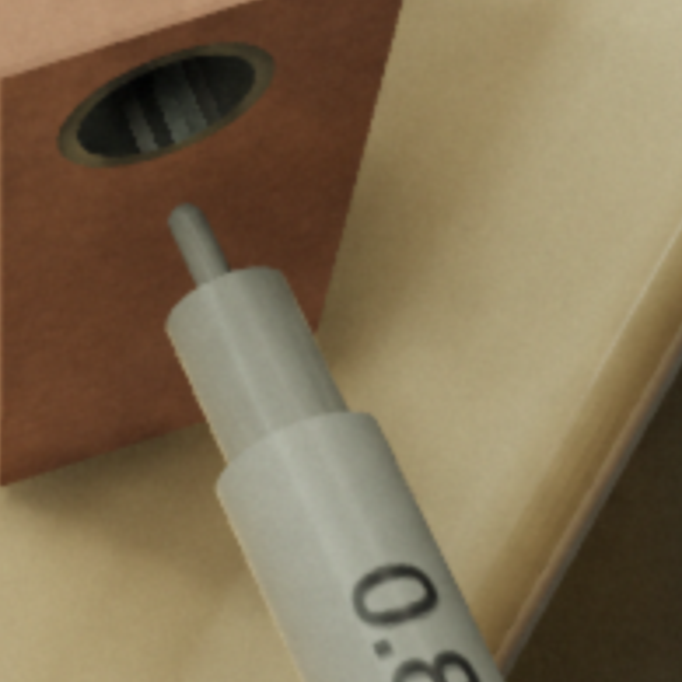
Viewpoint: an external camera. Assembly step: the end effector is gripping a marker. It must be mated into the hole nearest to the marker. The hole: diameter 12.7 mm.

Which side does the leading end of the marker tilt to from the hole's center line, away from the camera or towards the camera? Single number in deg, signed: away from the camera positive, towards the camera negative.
5

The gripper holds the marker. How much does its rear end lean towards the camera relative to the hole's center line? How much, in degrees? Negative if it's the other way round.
5

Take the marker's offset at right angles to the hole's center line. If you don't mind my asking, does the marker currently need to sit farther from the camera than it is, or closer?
closer

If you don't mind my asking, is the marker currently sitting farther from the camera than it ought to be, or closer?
farther

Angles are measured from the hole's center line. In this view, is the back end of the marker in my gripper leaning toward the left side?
No

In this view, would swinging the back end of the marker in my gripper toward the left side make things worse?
No
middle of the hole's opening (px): [166, 106]
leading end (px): [180, 206]
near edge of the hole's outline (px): [151, 69]
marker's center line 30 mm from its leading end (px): [355, 580]
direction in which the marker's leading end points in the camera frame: [-0.32, -0.82, 0.49]
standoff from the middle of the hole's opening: 3.2 mm
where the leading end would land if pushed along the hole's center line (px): [164, 167]
